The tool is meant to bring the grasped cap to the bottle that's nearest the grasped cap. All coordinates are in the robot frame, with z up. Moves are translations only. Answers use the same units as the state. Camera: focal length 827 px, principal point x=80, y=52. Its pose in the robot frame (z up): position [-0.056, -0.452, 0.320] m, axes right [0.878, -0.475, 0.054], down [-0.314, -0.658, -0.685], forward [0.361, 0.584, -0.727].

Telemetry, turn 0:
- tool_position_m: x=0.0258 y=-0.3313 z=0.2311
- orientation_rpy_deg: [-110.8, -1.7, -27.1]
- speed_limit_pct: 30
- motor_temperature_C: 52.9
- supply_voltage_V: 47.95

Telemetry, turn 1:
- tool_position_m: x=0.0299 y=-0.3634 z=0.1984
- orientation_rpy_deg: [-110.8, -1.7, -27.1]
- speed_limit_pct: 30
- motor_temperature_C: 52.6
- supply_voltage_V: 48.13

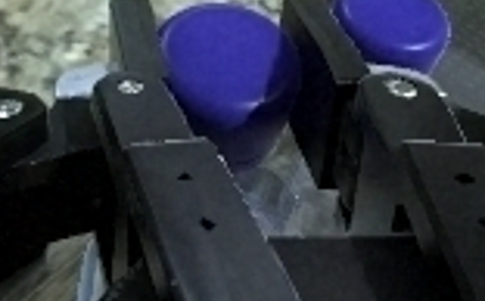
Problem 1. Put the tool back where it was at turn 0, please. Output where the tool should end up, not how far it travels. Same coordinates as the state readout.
x=0.0258 y=-0.3313 z=0.2311
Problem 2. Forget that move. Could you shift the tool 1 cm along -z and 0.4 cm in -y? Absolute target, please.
x=0.0299 y=-0.3674 z=0.1884
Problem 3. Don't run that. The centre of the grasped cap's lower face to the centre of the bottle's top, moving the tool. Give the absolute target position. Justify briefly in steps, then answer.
Now at x=0.0299 y=-0.3634 z=0.1984
Move by x=0.0013 y=-0.0156 z=-0.0119
x: 0.0299 + 0.0013 = 0.0312
y: -0.3634 - 0.0156 = -0.3790
z: 0.1984 - 0.0119 = 0.1865
Answer: x=0.0312 y=-0.3790 z=0.1865
